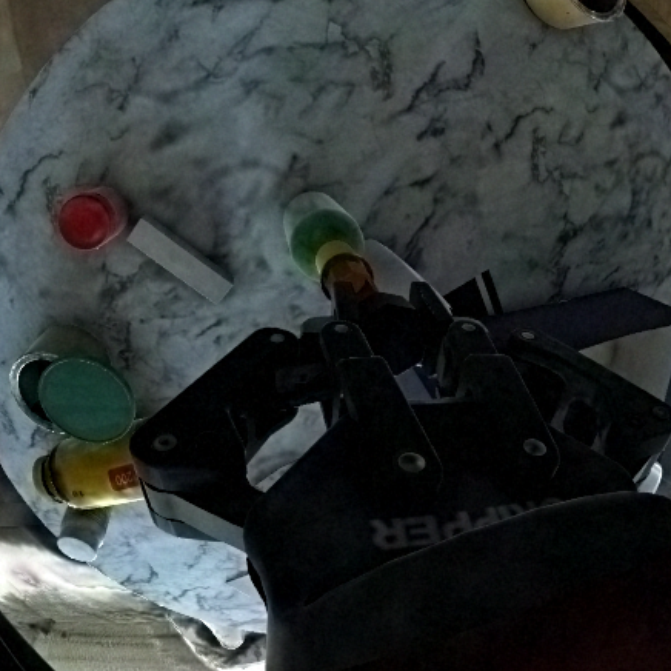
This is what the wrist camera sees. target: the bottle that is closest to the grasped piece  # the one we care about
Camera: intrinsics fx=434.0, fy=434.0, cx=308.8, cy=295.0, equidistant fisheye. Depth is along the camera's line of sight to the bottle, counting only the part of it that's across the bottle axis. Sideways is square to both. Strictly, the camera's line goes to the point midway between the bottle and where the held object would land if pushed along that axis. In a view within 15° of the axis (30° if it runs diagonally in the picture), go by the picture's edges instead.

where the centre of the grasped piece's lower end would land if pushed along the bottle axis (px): (360, 290)
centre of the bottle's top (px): (355, 293)
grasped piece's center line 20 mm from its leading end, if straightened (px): (395, 348)
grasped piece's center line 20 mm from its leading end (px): (392, 341)
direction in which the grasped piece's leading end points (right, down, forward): [-0.04, -0.24, 0.97]

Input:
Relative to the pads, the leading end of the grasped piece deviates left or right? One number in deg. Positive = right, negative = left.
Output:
-1

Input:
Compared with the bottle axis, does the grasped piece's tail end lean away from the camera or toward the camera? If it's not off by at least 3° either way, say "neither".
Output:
toward

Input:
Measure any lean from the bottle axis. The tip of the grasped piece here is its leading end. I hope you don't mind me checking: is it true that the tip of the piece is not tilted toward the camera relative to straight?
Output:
Yes
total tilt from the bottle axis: 8°
